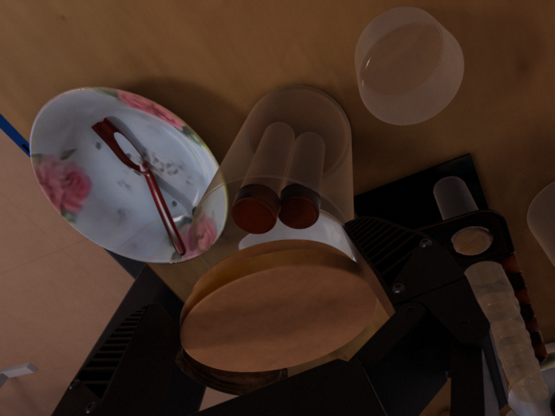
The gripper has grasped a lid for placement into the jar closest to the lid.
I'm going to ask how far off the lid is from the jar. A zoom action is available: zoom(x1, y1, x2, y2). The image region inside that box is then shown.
zoom(130, 70, 430, 370)
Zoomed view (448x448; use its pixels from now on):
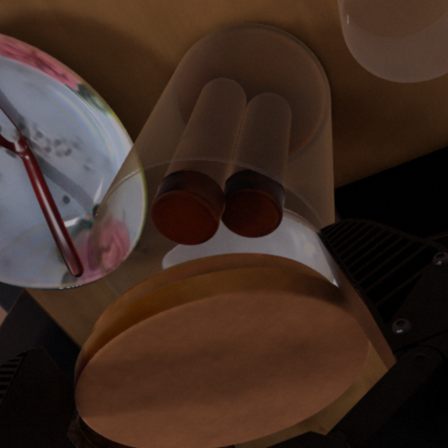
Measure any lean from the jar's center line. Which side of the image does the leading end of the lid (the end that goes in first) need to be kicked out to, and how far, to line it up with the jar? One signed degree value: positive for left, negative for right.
-20°
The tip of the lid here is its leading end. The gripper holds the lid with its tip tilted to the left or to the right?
The tip is tilted to the left.
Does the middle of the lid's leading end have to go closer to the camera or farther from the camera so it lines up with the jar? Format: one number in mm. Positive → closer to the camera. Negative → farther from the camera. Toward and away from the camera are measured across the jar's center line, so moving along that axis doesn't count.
9
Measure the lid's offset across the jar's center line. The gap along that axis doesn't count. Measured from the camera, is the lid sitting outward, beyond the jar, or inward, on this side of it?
Outward
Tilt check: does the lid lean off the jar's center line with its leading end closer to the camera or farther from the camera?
closer
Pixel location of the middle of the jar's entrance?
[210, 262]
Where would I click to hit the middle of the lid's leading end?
[217, 335]
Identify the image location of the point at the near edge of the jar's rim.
[230, 163]
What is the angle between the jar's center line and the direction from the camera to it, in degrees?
43 degrees
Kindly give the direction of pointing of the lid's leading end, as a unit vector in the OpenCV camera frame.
[-0.19, -0.67, 0.71]
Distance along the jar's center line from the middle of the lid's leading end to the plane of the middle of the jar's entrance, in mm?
28 mm
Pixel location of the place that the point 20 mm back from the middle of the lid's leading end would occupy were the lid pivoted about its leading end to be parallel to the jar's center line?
[208, 381]
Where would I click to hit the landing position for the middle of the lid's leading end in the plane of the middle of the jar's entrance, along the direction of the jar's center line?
[227, 282]
